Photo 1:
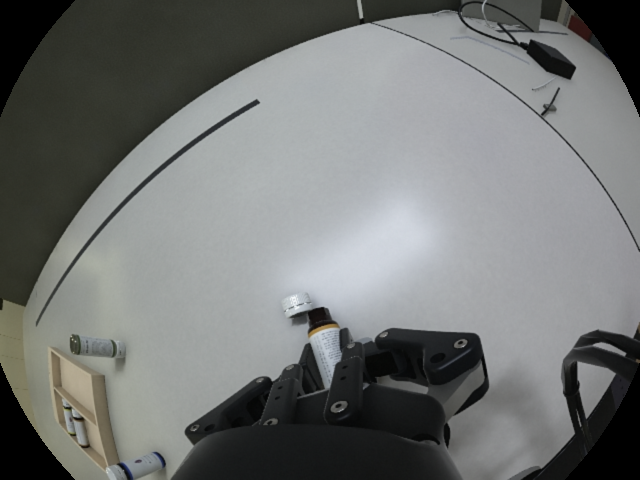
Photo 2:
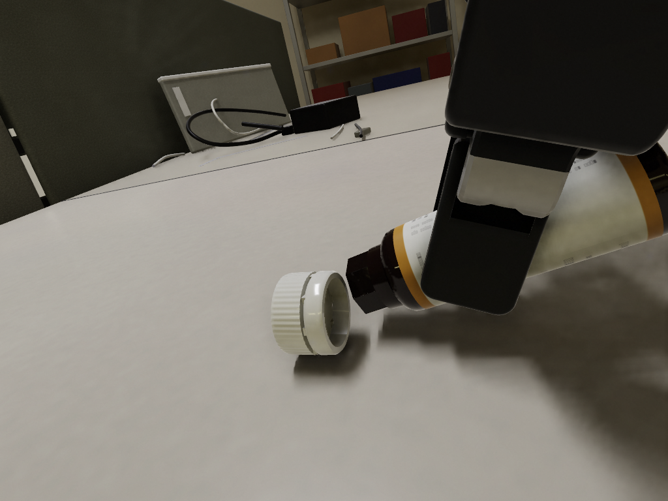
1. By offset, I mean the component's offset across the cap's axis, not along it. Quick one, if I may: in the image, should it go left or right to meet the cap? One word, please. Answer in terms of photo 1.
left
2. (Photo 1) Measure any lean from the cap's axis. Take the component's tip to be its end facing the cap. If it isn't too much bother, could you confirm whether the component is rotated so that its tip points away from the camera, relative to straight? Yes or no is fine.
Yes
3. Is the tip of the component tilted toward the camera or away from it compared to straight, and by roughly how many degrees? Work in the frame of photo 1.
Away from the camera, 17°
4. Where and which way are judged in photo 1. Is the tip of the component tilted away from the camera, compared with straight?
Yes
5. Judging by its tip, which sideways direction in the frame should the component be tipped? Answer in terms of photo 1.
Left
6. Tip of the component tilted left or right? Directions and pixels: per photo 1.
Right
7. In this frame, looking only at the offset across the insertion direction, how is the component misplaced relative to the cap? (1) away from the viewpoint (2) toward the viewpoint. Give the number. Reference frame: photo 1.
2
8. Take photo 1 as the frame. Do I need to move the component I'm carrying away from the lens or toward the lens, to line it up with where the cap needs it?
I need to move it away from the lens.
